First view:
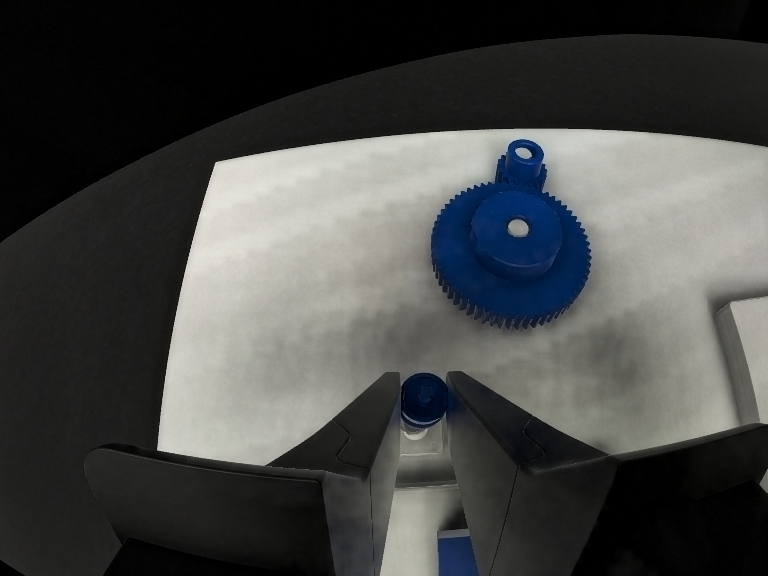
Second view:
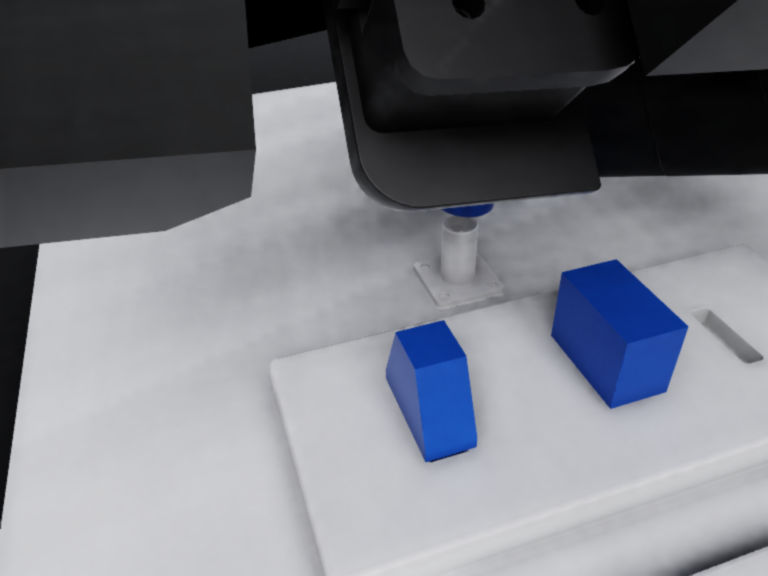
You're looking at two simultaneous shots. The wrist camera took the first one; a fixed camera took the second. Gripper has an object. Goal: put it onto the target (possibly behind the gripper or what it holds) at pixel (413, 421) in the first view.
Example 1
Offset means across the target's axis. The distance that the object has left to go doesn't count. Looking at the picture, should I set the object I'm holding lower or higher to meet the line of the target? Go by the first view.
lower

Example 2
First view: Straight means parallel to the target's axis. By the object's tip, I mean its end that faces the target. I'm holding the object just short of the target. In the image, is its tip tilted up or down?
Up

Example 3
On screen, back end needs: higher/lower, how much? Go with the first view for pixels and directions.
Higher, 2°

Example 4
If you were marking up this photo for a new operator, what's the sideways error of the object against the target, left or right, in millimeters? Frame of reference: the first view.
Right, 2.4 mm

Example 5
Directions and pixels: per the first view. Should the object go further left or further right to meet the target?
left

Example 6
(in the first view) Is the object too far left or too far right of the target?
right

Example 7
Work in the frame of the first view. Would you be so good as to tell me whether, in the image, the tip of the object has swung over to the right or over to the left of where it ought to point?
It has swung 5° over to the left.

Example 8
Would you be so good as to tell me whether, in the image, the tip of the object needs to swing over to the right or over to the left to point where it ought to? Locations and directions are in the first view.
It needs to swing 5° over to the right.
